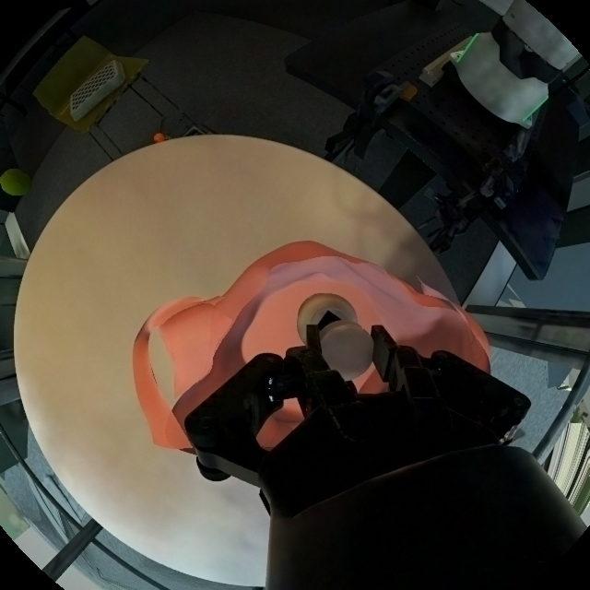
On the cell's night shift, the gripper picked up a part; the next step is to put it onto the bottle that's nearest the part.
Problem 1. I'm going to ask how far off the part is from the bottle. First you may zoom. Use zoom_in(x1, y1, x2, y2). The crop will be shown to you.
zoom_in(290, 290, 400, 400)
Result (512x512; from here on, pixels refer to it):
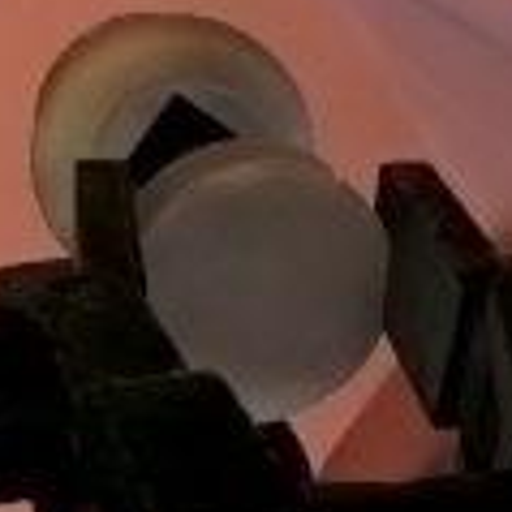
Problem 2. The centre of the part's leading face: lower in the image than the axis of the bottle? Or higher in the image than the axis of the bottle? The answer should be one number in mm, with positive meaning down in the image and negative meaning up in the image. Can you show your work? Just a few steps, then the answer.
Leading end at (240, 267), bottle at (189, 176)
Gap along the axis ≈ 34.1 mm
Pushed straight on, it lands at (209, 226)
Its miss has a component of 50.1 px down in the image
Scale that way ≈ 5.75 px/mm
Offset = 50.1 / 5.75 = 8.7 mm
Final answer: +8.7
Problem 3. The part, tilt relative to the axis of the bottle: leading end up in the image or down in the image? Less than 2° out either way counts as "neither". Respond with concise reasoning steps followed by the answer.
Leading end at (240, 267)
10 mm back along its center line: (257, 294)
If it were straight, that would be at (251, 283)
The difference has a component of 11.3 px down in the image
At about 7.1 px/mm, that's 11.3 / 7.1 = 1.6 mm
Its tail end leans asin(1.6 / 10) = 9° that way, so its leading end points up in the image
Final answer: Up
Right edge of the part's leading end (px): (367, 260)
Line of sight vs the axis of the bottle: 10°
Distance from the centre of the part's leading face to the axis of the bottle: 9.4 mm
